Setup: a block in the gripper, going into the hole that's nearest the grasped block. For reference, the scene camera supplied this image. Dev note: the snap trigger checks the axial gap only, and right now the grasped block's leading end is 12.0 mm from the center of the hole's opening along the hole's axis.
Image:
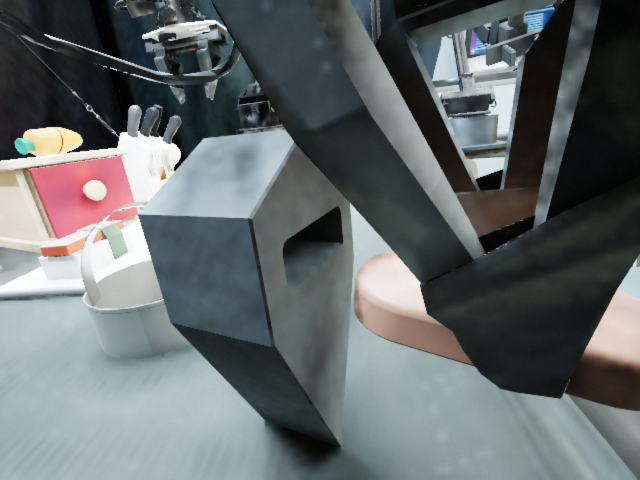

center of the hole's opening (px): (317, 243)
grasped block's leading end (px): (359, 278)
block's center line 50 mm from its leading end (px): (574, 327)
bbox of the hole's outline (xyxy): [281, 204, 343, 294]
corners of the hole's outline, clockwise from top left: (281, 243), (340, 204), (343, 243), (288, 294)
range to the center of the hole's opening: 9.4 cm
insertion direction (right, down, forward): [-0.90, -0.06, 0.44]
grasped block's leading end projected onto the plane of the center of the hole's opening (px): (321, 274)
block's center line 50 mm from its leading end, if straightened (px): (581, 304)

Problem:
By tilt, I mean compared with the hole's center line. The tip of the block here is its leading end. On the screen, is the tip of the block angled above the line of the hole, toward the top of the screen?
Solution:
Yes

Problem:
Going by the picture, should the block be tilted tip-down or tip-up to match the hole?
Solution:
tip-down

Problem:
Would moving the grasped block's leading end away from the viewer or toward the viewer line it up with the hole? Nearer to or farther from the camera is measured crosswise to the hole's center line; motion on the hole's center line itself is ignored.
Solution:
toward

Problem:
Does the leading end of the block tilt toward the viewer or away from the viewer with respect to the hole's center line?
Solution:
toward

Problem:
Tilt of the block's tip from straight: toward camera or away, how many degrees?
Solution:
Toward, 3°

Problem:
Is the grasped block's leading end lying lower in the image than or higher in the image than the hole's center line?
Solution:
lower

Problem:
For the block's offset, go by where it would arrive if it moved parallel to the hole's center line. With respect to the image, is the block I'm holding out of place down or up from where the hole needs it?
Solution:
down
